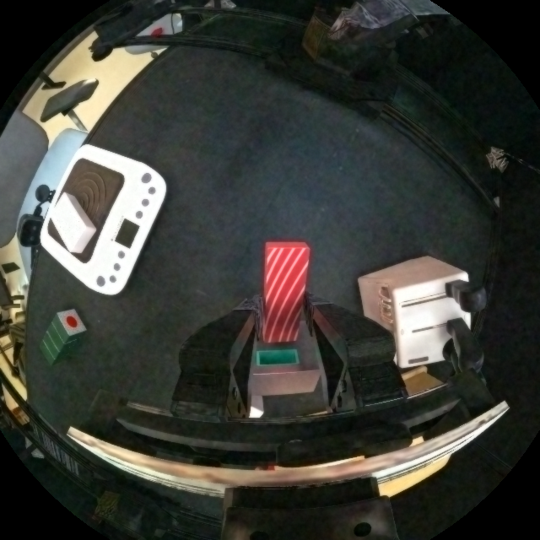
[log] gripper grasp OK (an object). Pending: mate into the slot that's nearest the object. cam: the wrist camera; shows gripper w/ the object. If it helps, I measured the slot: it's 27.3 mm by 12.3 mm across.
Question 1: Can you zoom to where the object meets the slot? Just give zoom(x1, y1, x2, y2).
zoom(150, 180, 350, 380)
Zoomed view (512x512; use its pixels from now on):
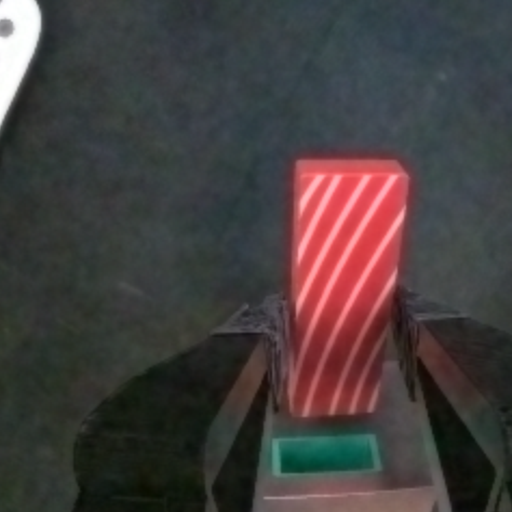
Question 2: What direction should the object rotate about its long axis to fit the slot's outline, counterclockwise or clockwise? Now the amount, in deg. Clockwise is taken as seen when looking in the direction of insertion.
2° clockwise
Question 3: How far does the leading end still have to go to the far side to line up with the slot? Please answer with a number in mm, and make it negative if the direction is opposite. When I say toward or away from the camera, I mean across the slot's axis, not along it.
-13.1
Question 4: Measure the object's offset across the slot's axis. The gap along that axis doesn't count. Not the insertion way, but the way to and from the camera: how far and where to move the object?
13.1 mm closer to the camera
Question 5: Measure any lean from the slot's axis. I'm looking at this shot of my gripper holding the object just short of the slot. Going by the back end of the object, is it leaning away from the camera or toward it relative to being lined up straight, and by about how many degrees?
Away from the camera, 4°
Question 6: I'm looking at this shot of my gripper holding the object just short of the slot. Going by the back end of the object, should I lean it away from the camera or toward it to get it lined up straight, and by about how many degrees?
Toward the camera, 4°
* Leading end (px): [331, 403]
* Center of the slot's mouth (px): [326, 455]
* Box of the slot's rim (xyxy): [279, 436, 374, 473]
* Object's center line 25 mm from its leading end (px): [337, 339]
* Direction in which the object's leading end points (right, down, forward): [-0.04, 0.89, 0.46]
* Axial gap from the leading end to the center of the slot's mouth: 8.7 mm
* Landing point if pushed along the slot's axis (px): [329, 421]
